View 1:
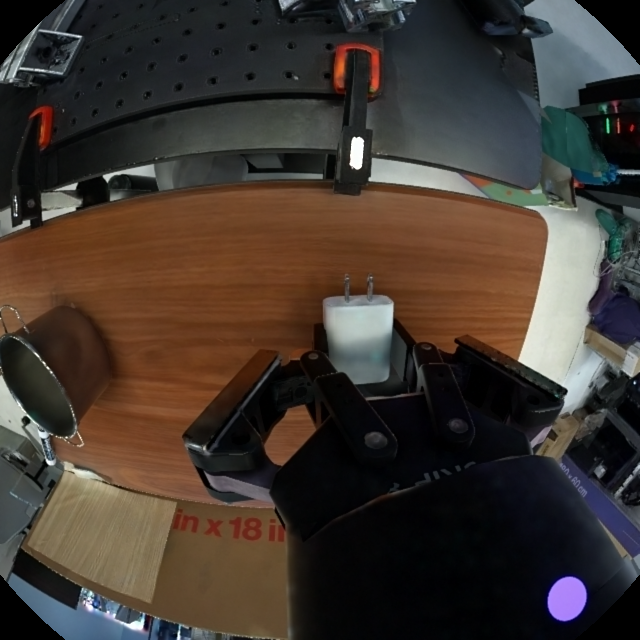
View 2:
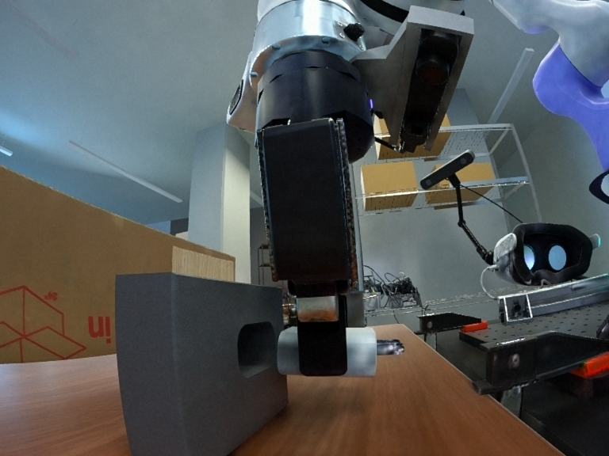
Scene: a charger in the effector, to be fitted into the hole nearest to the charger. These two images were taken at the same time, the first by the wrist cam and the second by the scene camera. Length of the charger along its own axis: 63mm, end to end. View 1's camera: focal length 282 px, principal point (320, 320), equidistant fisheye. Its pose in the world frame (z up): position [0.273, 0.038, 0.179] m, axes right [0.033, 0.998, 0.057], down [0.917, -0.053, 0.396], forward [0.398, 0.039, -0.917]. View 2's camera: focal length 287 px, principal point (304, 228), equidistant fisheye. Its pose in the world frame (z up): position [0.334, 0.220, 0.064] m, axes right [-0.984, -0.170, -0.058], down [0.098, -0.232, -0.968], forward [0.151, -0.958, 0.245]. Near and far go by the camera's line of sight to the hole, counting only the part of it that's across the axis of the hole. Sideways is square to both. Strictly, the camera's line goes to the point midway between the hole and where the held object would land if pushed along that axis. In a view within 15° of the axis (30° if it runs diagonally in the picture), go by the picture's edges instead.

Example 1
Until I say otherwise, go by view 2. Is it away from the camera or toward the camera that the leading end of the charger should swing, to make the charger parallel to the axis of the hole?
away
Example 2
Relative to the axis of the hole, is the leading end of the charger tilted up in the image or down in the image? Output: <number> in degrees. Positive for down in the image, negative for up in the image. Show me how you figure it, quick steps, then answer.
Leading end at (286, 348)
50 mm back along its center line: (378, 350)
If it were straight, that would be at (378, 346)
The difference has a component of 4.9 px down in the image
At about 1.87 px/mm, that's 4.9 / 1.87 = 2.6 mm
Its rear end leans asin(2.6 / 50) = 3° that way, so its leading end points up in the image
So: -3
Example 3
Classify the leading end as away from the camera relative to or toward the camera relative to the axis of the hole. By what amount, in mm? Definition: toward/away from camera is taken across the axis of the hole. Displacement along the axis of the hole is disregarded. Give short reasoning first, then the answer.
View 2: leading end at (286, 348), hole at (258, 347)
View 1: leading end at (357, 374), hole at (394, 385)
Let g be the gap along the axis, d the offset away from view 2's camera, and s the offset downward in view 2
s ≈ 0.3 mm
In view 2 it looks 14.9 mm out along the axis: 0.9 g + 0.44 d = 14.9
In view 1 it looks -24.0 mm across the axis (right is positive): -0.97 d - 0.26 s = -24.0
Solving: g = 4.5 mm, d = 24.7 mm
So: away, 24.7 mm
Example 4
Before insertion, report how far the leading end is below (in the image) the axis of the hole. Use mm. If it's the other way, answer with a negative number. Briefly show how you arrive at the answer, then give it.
Leading end at (286, 348), hole at (258, 347)
Gap along the axis ≈ 4.4 mm
Pushed straight in, it lands at (278, 348)
Its miss has a component of 0.5 px down in the image
Scale that way ≈ 1.89 px/mm
Offset = 0.5 / 1.89 = 0.3 mm
So: 0.3
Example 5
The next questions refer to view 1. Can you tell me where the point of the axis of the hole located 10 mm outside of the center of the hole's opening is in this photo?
(398, 372)
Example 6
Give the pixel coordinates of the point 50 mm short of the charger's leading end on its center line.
(357, 295)
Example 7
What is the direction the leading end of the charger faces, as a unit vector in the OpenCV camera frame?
[0.04, 0.94, 0.33]
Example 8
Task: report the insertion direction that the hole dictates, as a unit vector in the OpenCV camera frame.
[-0.09, 0.92, 0.39]
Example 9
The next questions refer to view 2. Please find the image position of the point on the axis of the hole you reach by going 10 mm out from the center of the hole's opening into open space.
(278, 348)
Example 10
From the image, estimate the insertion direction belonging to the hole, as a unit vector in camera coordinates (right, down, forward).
[-0.95, 0.13, 0.27]
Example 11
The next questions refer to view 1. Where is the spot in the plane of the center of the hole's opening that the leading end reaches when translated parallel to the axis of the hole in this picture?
(356, 380)
